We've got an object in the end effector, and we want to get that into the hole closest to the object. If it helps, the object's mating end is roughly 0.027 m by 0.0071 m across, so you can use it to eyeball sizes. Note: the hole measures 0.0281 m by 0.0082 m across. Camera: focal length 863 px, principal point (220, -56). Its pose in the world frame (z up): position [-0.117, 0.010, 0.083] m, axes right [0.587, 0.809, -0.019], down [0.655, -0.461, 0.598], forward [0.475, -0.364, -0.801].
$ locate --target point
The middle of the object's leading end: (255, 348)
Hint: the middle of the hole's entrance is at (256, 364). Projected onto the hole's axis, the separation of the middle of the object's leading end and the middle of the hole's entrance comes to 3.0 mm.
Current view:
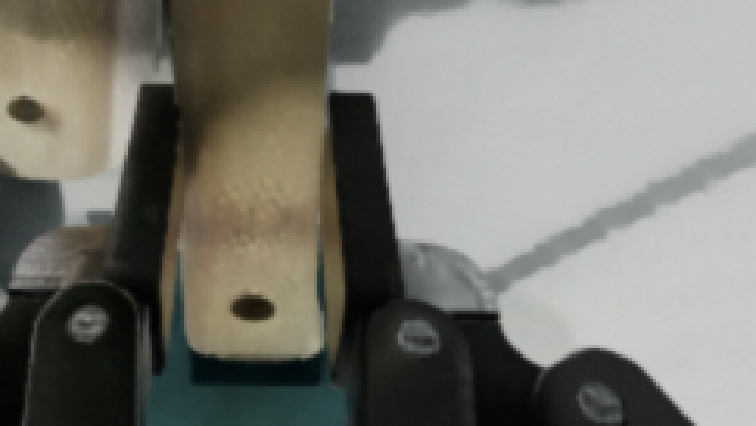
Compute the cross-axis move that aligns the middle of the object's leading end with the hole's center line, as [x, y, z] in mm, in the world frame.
[0.1, 0.2, 1.7]
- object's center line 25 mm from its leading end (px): (255, 272)

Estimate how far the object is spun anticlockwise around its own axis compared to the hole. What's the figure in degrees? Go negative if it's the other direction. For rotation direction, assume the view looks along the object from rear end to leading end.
-1.6
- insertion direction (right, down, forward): [0.02, 0.80, 0.60]

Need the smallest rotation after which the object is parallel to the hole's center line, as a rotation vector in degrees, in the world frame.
[1, 2, 0]

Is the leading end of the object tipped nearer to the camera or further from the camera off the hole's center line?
nearer

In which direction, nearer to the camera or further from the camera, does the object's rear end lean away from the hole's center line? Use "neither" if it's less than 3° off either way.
neither
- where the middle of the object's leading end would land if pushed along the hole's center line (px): (255, 356)
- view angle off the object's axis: 30.5°

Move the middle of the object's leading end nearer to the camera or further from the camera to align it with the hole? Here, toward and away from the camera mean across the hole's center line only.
nearer
